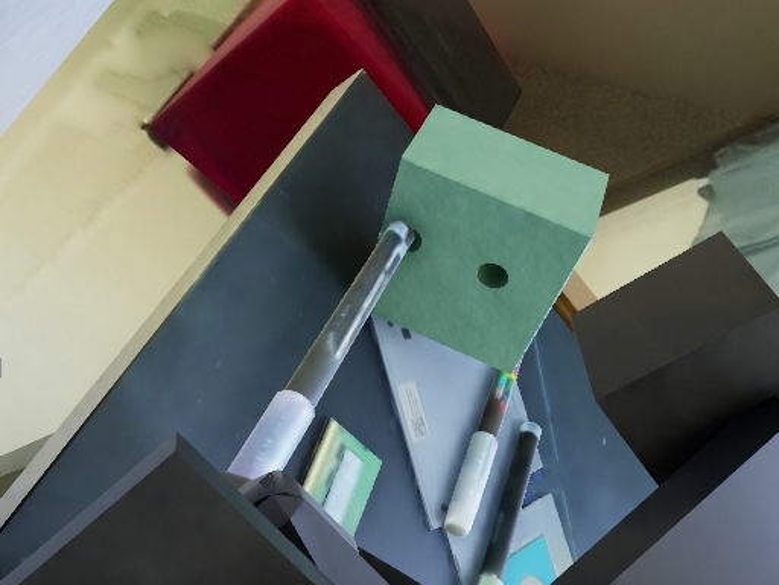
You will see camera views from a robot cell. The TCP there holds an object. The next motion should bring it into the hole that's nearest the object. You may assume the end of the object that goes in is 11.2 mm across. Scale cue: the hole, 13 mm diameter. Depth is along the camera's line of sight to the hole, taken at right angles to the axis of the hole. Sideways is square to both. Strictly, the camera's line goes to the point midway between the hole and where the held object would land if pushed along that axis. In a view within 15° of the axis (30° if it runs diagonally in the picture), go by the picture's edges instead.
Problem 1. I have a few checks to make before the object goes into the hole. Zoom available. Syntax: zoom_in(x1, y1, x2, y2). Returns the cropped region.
zoom_in(330, 150, 490, 310)
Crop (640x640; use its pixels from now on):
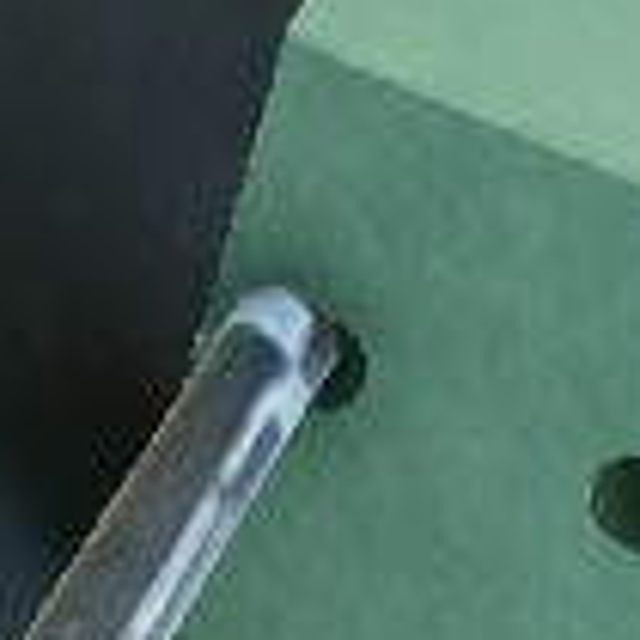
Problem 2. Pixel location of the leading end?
(286,331)
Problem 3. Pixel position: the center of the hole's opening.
(307,359)
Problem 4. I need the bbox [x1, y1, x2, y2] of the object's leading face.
[233, 283, 339, 378]
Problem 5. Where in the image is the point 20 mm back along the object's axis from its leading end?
(215,447)
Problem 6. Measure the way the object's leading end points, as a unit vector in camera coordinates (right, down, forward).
[0.34, -0.60, 0.73]
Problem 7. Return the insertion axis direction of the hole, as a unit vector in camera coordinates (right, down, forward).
[0.34, -0.64, 0.69]
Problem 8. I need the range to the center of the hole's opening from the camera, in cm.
28.8 cm
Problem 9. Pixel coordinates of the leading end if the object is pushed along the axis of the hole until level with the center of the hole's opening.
(296,313)
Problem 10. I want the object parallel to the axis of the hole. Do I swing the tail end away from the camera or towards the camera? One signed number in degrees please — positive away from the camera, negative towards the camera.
3
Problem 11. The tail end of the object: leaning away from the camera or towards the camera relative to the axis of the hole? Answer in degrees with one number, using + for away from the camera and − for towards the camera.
-3
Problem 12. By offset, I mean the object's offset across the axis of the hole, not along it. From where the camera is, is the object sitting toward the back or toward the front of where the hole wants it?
front
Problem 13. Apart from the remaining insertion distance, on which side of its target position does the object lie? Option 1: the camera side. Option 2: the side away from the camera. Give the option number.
1
